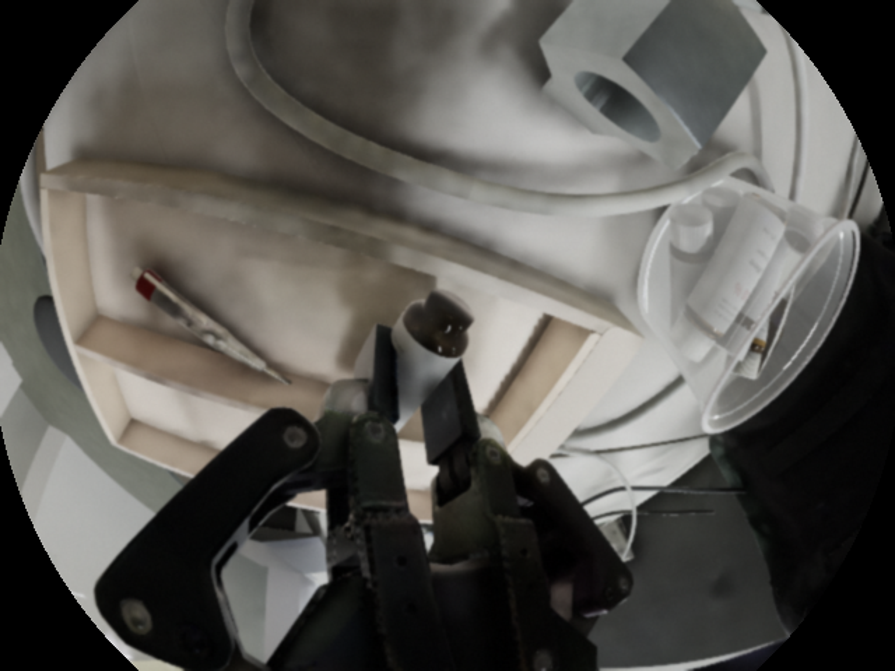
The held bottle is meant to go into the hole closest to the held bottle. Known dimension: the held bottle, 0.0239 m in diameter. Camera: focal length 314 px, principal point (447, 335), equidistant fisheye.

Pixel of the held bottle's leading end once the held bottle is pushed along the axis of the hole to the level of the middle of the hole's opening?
(606, 107)
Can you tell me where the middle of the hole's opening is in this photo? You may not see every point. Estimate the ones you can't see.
(617, 107)
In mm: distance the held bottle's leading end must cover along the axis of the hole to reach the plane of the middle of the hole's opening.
73 mm
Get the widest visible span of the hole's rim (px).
107
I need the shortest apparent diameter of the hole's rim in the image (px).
34
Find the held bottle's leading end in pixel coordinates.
(453, 305)
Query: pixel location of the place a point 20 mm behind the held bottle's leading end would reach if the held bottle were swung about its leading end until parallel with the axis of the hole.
(421, 348)
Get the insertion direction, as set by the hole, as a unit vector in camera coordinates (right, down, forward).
[0.53, -0.68, -0.51]
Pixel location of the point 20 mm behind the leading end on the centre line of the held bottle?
(421, 349)
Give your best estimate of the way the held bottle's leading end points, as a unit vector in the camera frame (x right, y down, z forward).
[0.52, -0.70, -0.49]
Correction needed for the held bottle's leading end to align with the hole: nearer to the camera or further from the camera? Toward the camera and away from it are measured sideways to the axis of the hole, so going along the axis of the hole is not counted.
nearer
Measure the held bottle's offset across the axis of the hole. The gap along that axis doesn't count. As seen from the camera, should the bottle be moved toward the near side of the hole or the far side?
near
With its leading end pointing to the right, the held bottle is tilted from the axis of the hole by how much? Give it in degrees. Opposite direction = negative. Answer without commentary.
-1
